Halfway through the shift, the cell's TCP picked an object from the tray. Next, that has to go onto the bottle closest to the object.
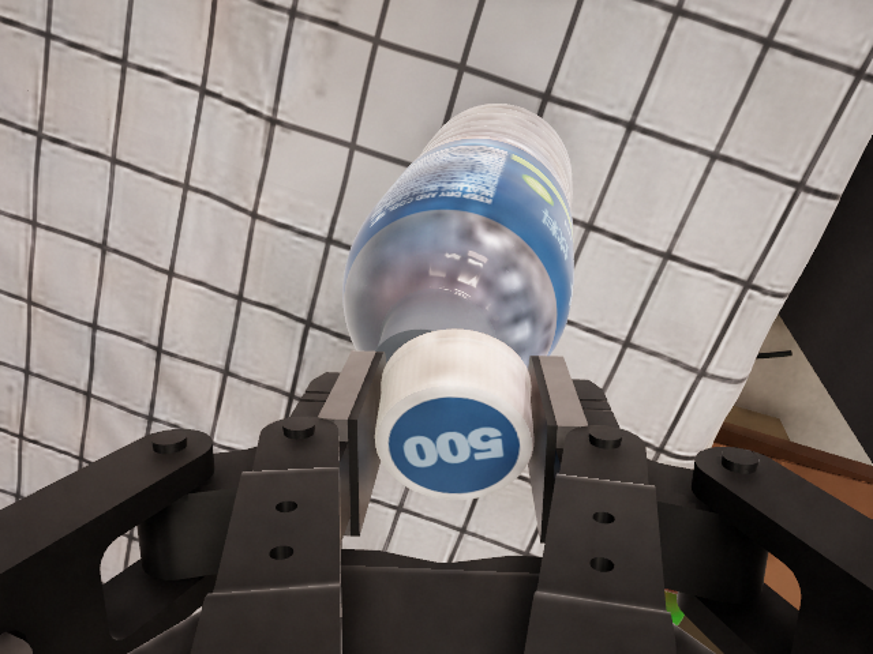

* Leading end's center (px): (455, 390)
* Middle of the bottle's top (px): (424, 381)
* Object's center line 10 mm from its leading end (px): (454, 422)
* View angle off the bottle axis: 30°
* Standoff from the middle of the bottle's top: 6.1 mm
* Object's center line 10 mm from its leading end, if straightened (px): (449, 415)
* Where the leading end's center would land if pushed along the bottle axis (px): (459, 376)

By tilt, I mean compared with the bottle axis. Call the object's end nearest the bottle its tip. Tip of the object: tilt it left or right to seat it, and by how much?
Right by 9°

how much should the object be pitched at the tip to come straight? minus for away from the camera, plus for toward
-8°

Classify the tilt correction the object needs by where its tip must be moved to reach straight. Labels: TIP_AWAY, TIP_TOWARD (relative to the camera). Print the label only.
TIP_AWAY

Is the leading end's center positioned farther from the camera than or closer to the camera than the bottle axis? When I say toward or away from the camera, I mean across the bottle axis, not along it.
Closer
